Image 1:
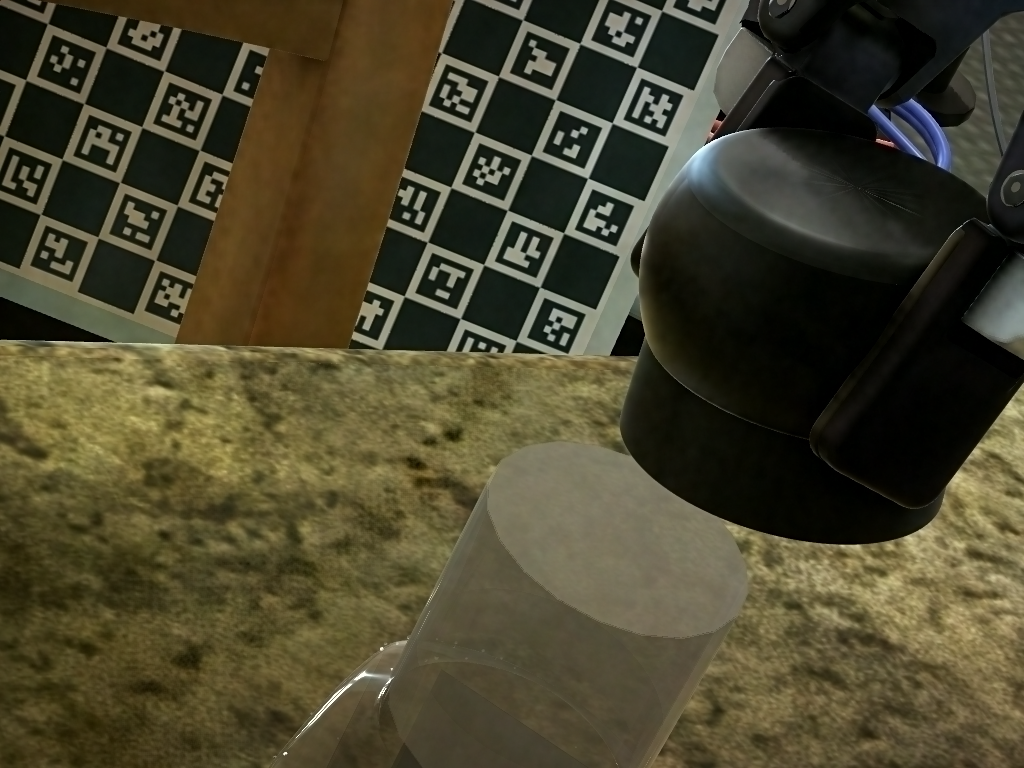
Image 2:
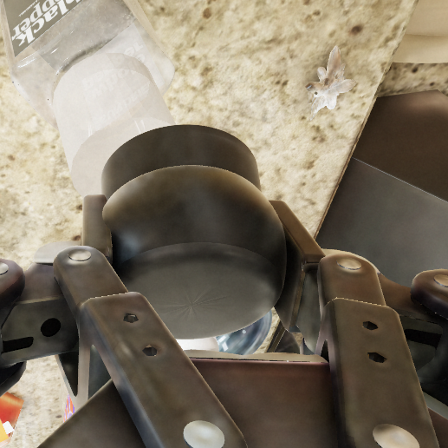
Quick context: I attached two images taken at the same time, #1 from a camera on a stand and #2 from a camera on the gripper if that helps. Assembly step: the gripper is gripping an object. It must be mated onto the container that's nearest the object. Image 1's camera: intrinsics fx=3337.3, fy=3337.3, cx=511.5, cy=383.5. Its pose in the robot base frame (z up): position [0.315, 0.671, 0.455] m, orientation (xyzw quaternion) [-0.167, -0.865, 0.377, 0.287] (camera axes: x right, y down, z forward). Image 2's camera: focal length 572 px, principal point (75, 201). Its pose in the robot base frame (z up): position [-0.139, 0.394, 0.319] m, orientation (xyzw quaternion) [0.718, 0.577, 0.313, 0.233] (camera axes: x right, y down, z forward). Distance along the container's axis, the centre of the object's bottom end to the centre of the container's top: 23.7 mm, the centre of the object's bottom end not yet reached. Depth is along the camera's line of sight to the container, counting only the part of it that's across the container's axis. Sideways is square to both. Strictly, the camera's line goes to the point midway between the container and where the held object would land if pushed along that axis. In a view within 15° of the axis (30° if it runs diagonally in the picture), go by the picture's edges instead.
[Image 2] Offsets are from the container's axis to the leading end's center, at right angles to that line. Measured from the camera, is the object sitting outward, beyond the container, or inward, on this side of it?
Inward
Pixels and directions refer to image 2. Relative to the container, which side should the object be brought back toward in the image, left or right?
Left
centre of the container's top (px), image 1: (618, 536)
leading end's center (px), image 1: (780, 458)
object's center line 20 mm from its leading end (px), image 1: (814, 336)
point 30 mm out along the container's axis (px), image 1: (700, 384)
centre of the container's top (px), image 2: (129, 165)
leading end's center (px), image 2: (177, 181)
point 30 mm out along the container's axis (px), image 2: (152, 227)
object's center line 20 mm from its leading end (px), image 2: (183, 233)
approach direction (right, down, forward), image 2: [-0.18, -0.69, 0.70]
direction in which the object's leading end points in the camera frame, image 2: [0.03, -0.76, 0.65]
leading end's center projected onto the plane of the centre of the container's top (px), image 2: (156, 134)
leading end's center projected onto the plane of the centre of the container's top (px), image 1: (713, 576)
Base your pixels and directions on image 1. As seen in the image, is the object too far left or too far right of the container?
Too far right
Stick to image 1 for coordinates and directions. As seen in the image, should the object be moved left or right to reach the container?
Left
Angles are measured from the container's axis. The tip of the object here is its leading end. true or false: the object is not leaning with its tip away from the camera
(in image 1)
true
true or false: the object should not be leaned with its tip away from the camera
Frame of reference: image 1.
false
